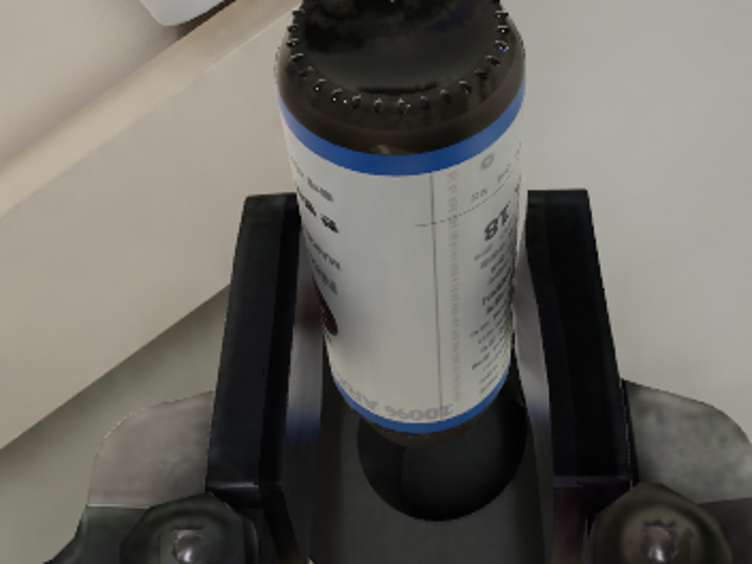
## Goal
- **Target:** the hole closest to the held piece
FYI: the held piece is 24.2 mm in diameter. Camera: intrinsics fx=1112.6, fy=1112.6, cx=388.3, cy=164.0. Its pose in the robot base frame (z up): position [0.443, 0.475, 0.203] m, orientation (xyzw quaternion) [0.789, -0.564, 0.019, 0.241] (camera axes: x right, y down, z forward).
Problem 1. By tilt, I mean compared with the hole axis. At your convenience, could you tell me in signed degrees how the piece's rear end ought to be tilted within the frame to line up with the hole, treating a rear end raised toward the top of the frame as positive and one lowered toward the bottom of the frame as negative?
-9°
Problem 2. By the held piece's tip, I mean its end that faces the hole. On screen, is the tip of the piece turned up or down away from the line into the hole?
down
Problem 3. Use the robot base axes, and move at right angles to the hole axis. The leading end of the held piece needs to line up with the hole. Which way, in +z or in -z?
+z
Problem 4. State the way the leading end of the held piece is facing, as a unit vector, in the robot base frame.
[-0.73, -0.52, -0.44]
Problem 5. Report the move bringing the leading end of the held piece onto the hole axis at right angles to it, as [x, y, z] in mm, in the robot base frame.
[-2.4, -0.4, 3.3]
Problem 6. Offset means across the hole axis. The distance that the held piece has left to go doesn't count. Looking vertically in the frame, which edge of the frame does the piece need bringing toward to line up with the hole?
The bottom edge
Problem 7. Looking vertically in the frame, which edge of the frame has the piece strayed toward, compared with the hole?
The top edge
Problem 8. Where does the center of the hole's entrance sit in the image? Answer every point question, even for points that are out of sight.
(440, 431)
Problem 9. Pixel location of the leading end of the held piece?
(422, 387)
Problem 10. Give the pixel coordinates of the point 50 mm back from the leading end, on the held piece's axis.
(407, 164)
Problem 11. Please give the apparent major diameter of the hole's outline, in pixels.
177 px
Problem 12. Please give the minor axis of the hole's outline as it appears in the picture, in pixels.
165 px
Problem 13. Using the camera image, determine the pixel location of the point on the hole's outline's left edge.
(357, 438)
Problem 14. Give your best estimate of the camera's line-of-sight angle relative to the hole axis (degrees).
22°
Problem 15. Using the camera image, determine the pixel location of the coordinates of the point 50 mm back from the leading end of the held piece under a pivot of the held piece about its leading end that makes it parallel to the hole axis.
(291, 239)
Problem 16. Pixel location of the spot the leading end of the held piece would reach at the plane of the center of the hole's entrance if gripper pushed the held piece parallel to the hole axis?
(436, 403)
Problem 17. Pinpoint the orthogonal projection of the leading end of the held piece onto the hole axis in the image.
(426, 416)
